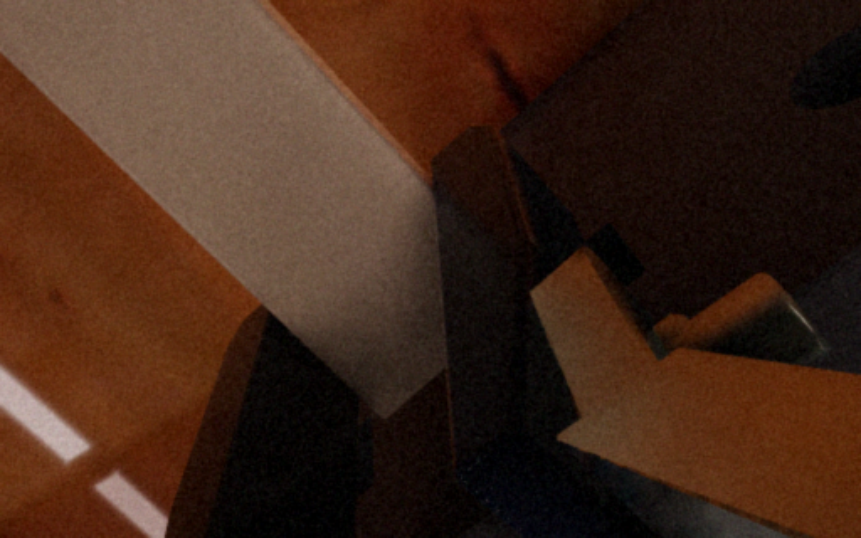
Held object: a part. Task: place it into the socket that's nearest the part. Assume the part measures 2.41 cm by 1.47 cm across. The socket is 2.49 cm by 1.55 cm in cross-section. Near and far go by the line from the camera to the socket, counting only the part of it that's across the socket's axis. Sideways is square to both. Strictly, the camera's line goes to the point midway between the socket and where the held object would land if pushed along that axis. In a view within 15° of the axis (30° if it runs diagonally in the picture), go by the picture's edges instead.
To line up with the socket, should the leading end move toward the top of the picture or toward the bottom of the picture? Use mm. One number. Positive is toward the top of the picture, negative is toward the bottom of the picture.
12.9
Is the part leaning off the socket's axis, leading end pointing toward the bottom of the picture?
yes
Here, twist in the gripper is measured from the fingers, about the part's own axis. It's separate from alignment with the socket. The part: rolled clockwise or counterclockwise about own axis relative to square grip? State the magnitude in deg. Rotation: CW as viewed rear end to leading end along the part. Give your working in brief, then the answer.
Across its leading end, its midline runs from [385, 398] to [520, 279]
Square in the fingers, that would run from [385, 394] to [521, 282]
So it's rolled about 6° counterclockwise
Answer: counterclockwise, 6°
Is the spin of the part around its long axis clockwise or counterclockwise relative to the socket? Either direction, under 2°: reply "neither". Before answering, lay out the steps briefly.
Across its leading end, its midline runs from [385, 398] to [520, 279]
Matched to the socket, that would run from [385, 393] to [521, 282]
So it's rolled about 6° counterclockwise
Answer: counterclockwise
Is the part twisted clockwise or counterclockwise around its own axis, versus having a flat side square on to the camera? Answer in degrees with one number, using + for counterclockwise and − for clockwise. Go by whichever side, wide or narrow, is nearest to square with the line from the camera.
-11
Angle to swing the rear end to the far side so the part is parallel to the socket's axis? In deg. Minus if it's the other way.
-10
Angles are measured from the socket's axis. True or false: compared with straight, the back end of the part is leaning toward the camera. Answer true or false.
false
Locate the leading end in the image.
[451, 340]
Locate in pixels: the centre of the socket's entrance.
[553, 303]
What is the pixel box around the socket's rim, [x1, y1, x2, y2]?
[476, 221, 646, 391]
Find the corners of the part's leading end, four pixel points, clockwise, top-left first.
[386, 376], [512, 265], [530, 296], [384, 423]
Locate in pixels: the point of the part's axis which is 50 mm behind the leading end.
[165, 47]
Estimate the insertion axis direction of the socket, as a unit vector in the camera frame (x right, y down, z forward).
[0.67, 0.64, 0.38]
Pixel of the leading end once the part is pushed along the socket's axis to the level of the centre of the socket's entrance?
[488, 373]
